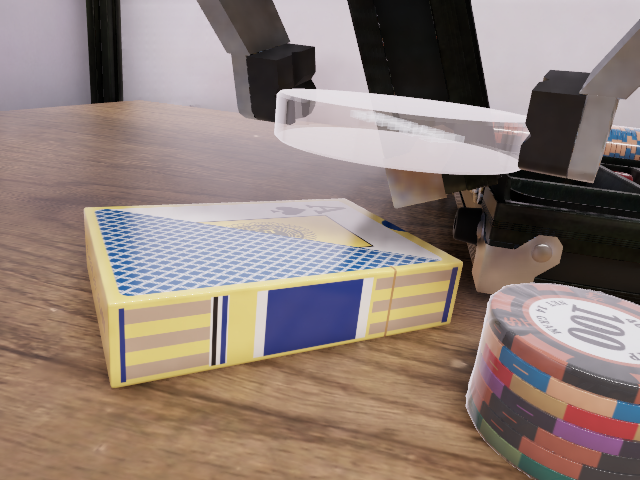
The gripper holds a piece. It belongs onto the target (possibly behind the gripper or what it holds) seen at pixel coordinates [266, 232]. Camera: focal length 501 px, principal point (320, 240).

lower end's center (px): (396, 146)
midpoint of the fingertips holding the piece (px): (399, 142)
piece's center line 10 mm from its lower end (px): (403, 104)
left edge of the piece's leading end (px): (275, 133)
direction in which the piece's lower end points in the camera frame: [-0.10, 0.94, 0.34]
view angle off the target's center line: 71.0°
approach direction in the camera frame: [-0.10, 0.94, 0.33]
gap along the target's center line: 30 mm
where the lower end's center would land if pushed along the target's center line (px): (380, 257)
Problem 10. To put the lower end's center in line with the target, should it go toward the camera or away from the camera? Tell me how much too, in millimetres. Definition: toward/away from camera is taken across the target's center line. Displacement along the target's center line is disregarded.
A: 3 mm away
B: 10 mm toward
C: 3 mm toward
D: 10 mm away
D
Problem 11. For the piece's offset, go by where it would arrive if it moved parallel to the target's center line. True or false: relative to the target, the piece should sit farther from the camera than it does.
True
